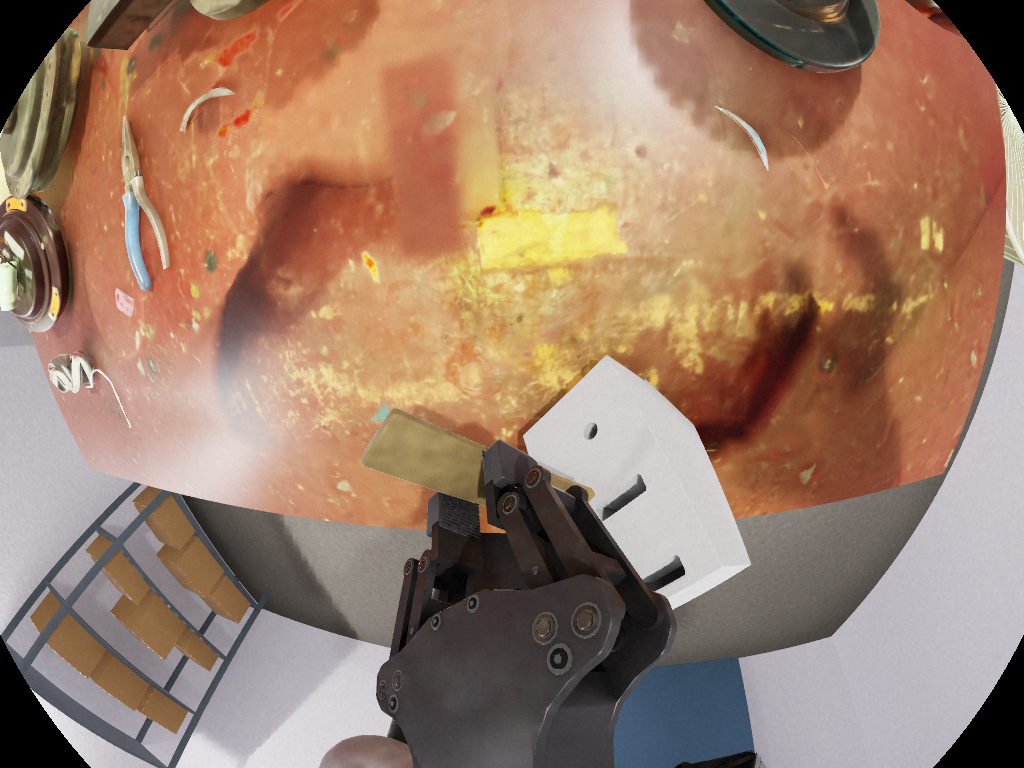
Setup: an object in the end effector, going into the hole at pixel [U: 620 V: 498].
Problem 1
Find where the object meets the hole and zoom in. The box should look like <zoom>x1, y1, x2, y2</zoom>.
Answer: <zoom>340, 310, 680, 650</zoom>
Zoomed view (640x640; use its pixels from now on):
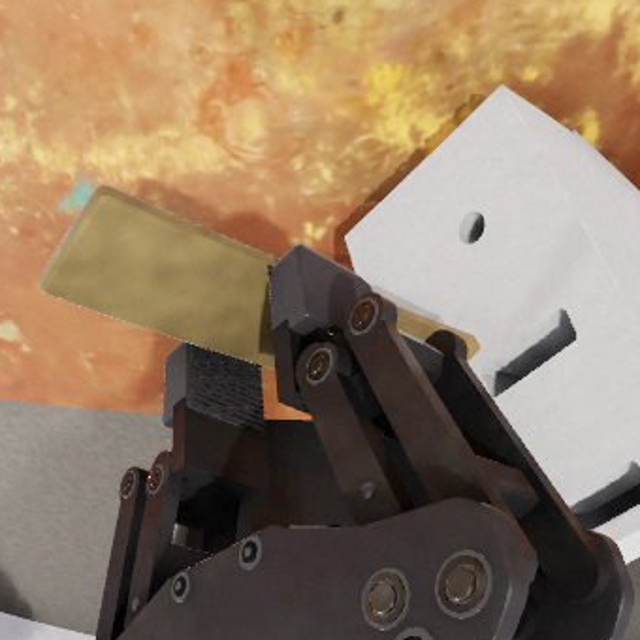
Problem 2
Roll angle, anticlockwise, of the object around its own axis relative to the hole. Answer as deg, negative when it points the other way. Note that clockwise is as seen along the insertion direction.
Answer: 10.9
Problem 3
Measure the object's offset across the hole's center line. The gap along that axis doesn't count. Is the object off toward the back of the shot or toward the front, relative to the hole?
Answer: Toward the back
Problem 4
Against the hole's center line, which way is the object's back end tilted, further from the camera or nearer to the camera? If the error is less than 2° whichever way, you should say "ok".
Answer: ok
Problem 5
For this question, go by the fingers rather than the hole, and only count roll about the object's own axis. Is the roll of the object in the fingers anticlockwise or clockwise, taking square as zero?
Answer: Anticlockwise
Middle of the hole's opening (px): [527, 354]
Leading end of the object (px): [447, 373]
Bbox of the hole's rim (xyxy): [479, 305, 579, 399]
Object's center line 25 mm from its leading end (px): [374, 350]
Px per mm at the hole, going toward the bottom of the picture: 4.2
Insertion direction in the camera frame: [0.76, 0.35, 0.55]
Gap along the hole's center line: 13 mm
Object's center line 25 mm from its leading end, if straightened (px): [371, 356]
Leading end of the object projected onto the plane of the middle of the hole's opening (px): [481, 380]
